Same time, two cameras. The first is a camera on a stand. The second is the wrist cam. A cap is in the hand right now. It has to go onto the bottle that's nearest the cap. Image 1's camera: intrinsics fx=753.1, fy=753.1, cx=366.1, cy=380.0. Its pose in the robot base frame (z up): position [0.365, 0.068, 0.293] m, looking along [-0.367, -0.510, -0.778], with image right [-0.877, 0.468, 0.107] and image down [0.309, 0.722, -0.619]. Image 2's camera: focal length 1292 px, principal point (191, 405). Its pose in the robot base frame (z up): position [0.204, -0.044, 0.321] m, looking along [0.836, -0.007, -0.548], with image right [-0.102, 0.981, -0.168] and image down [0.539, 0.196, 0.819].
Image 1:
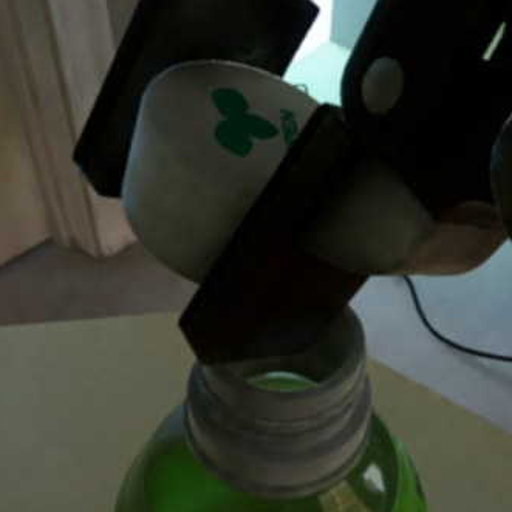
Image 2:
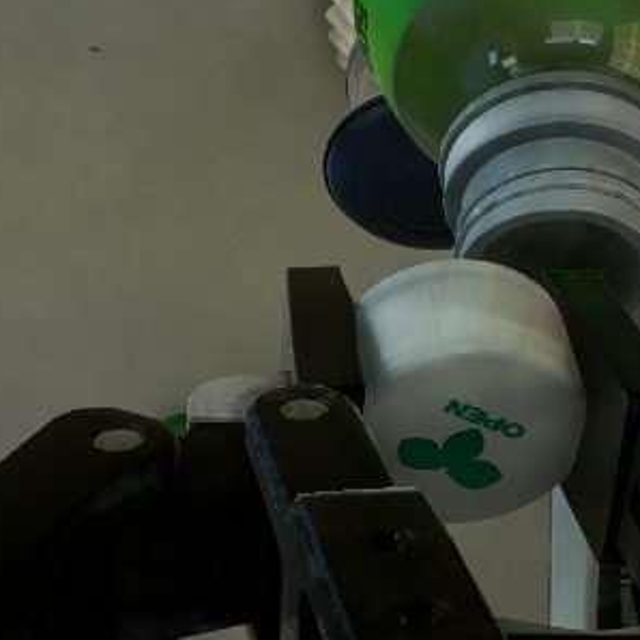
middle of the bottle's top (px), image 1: (283, 335)
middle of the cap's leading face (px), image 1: (225, 222)
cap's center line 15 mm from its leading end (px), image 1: (254, 140)
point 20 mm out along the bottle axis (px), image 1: (286, 234)
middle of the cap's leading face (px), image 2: (444, 350)
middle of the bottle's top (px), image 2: (557, 276)
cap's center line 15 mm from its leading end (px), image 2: (462, 430)
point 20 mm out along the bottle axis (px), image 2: (555, 402)
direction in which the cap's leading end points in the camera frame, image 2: [0.01, -0.67, 0.74]
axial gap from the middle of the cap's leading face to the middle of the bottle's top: 12.7 mm
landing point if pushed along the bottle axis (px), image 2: (450, 274)
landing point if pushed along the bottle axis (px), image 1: (228, 284)

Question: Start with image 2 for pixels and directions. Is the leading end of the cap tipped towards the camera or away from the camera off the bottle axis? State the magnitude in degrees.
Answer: away, 13 degrees

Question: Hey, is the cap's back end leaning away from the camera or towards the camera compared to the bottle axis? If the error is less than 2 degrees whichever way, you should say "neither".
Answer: towards

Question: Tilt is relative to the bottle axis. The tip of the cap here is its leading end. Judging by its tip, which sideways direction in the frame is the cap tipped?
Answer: Left

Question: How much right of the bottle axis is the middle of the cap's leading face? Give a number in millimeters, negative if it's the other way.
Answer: -13.7

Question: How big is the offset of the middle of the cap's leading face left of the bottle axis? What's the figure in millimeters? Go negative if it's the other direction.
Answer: 13.7

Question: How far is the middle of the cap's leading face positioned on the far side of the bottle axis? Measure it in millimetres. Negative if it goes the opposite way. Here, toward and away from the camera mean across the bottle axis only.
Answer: 0.1

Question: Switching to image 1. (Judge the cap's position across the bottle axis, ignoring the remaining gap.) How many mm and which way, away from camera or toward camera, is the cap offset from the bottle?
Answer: 10.7 mm away from the camera.

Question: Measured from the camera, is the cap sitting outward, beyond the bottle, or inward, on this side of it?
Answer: Outward
